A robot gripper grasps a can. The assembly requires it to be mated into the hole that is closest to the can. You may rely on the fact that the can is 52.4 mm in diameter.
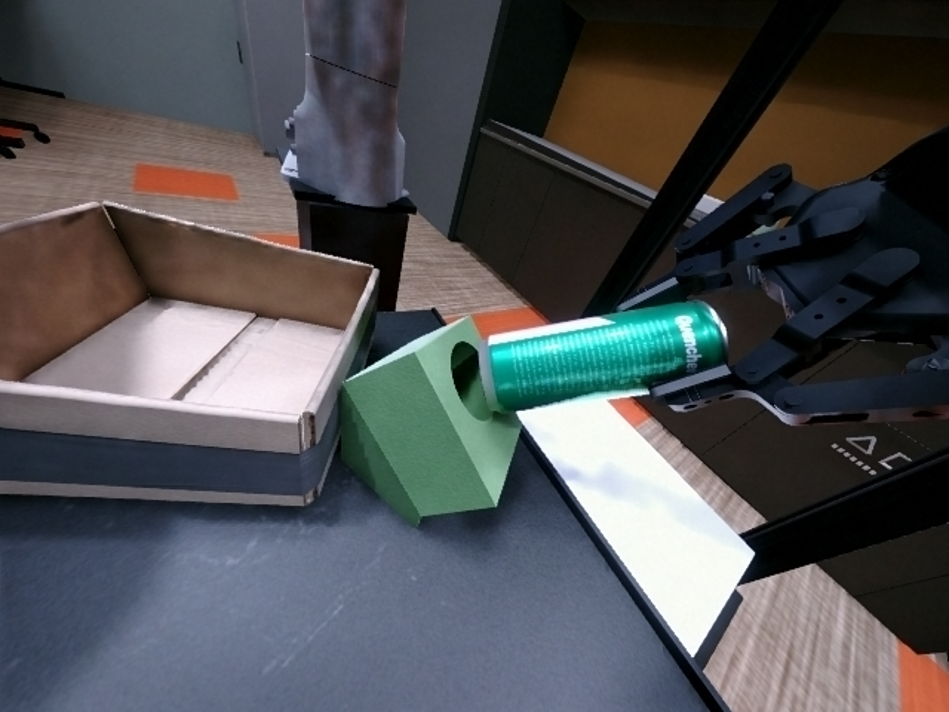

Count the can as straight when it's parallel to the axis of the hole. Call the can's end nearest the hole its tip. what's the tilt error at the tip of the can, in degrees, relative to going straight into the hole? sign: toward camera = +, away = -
+17°
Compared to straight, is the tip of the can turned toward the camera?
Yes
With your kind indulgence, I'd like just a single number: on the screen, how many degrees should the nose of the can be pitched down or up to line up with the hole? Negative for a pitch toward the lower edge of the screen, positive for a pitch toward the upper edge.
-10°
